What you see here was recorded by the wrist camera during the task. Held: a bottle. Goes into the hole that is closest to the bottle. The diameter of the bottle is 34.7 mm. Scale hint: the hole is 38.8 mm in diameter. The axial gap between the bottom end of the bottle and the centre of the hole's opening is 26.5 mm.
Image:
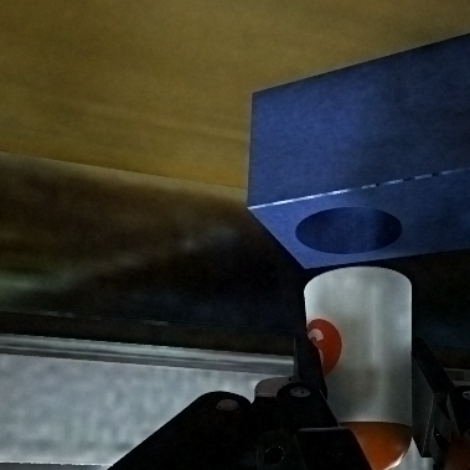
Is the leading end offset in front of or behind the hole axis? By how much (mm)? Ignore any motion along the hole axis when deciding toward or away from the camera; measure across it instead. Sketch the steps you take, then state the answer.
Leading end at (357, 288), hole at (348, 232)
Gap along the axis ≈ 26.5 mm
Pushed straight in, it lands at (356, 215)
Its miss has a component of 17.3 px toward the viewer
Scale that way ≈ 1.29 px/mm
Offset = 17.3 / 1.29 = 13.4 mm
Answer: 13.4 mm in front

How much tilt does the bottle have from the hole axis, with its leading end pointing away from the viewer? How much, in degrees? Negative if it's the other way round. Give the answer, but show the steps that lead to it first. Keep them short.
If it were straight, the bottle would be seen about 70° from end-on
It's seen about 66° from end-on
Its rear end leans 70 - 66 = 4° toward the viewer, so its leading end points away from the viewer
Answer: 4

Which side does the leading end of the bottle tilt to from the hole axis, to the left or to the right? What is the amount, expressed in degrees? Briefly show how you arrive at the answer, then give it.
Leading end at (357, 288)
50 mm back along its center line: (362, 442)
If it were straight, that would be at (358, 443)
The difference has a component of 4.2 px to the right
At about 3.36 px/mm, that's 4.2 / 3.36 = 1.2 mm
Its rear end leans asin(1.2 / 50) = 1° that way, so its leading end points to the left
Answer: 1° left

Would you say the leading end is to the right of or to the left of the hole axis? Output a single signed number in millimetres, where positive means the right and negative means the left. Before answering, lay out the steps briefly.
Leading end at (357, 288), hole at (348, 232)
Gap along the axis ≈ 26.5 mm
Pushed straight in, it lands at (356, 215)
Its miss has a component of 8.4 px to the right
Scale that way ≈ 2.86 px/mm
Offset = 8.4 / 2.86 = 2.9 mm
Answer: 2.9

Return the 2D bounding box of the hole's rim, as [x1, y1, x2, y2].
[295, 207, 402, 253]

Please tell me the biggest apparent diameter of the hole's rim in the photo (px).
107

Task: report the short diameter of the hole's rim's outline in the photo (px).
47

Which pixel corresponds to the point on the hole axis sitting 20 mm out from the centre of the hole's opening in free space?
(348, 284)

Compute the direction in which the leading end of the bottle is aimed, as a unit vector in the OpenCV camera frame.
[0.02, -0.95, 0.31]

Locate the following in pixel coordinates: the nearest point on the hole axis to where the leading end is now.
(348, 301)
